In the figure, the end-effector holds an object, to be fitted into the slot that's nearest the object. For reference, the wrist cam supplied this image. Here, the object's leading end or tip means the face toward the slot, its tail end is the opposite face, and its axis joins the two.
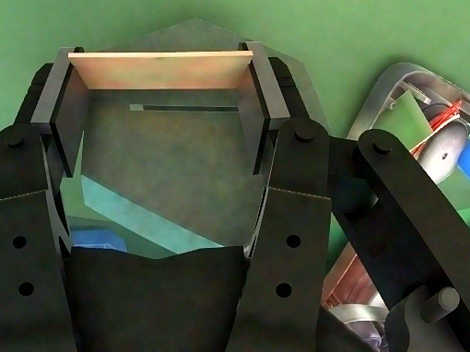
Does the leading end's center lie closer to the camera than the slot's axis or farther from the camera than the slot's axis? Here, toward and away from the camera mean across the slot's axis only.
closer
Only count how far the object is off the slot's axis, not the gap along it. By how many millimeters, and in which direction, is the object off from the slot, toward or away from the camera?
7.0 mm toward the camera
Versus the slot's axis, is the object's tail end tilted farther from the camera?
no
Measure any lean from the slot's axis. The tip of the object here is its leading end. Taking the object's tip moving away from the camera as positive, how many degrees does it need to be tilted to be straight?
-23°
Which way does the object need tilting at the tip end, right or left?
Left
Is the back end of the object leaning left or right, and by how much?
Left, 5°
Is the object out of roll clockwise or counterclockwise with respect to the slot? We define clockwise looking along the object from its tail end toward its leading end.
clockwise
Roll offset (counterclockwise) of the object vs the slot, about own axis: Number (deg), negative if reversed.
-4
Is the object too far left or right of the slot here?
left
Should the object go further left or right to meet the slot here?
right
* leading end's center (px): [161, 87]
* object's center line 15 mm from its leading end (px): [158, 70]
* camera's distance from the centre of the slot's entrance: 13.8 cm
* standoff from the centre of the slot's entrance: 11.7 mm
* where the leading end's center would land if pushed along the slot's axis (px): [158, 109]
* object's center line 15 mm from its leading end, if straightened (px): [167, 55]
